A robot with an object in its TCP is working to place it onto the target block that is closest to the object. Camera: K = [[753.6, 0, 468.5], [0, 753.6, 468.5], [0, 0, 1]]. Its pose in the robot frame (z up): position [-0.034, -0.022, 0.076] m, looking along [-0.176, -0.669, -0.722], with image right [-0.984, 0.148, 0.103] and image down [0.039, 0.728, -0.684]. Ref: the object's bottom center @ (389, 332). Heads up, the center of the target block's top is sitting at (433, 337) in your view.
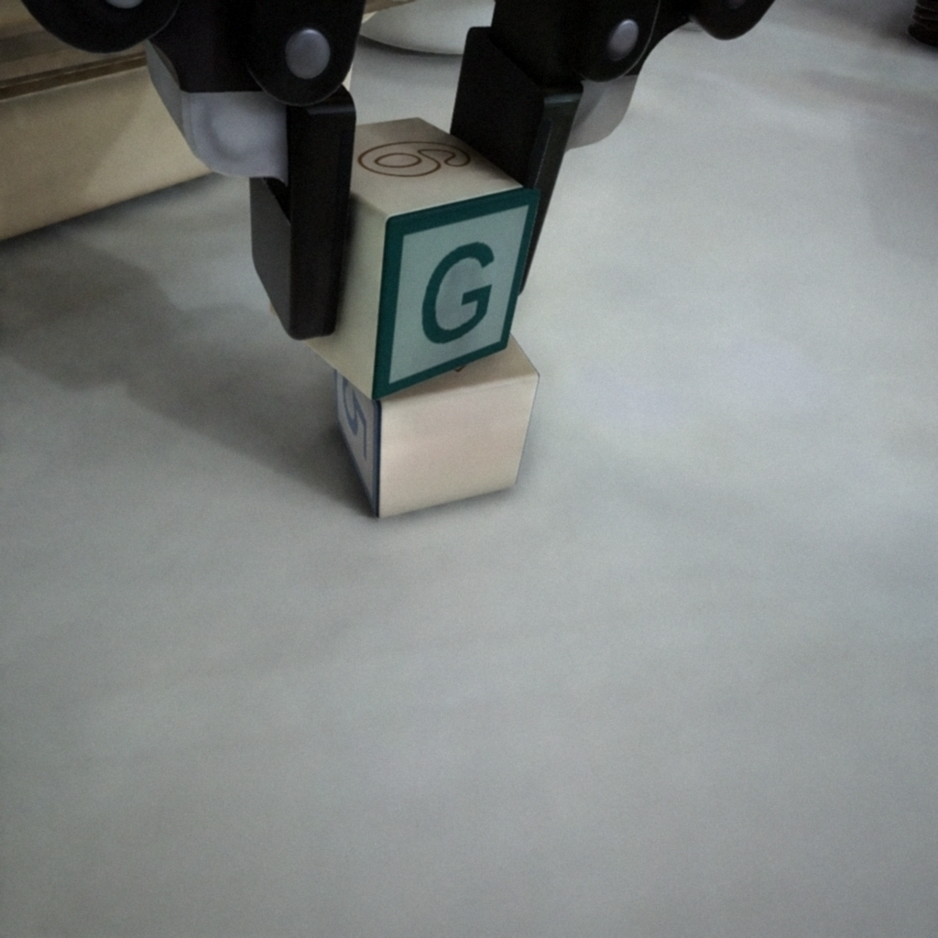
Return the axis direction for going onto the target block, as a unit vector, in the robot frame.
[0.00, 0.00, -1.00]
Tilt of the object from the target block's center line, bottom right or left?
left
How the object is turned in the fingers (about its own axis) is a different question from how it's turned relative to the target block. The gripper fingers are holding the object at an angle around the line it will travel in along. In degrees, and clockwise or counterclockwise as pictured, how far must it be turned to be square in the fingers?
13 degrees, clockwise
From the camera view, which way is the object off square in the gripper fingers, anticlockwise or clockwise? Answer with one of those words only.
anticlockwise
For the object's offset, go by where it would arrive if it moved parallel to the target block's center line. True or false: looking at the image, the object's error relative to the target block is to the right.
False
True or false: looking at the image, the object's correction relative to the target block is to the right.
True
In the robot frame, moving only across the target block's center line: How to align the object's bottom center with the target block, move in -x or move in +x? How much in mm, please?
8.2 mm -x
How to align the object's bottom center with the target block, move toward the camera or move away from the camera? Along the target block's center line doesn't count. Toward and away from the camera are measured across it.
away
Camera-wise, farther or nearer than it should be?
Nearer
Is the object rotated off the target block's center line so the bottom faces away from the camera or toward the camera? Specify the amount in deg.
4 degrees toward
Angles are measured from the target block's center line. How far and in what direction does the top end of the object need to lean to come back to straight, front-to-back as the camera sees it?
4° toward the camera
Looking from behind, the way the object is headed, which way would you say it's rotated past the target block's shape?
Counterclockwise.
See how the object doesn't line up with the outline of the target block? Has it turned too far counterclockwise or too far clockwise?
counterclockwise
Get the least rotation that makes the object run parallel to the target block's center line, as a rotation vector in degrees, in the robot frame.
[-4, 3, 0]
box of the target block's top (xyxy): [329, 281, 543, 406]
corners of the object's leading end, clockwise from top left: (267, 313), (402, 274), (508, 350), (372, 404)
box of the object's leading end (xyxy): [267, 274, 508, 404]
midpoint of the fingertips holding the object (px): (390, 286)
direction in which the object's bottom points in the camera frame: [-0.15, 0.73, 0.66]
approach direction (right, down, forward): [-0.10, 0.68, 0.72]
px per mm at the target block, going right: 5.5
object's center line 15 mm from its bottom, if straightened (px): (391, 255)
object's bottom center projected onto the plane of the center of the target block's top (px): (389, 346)
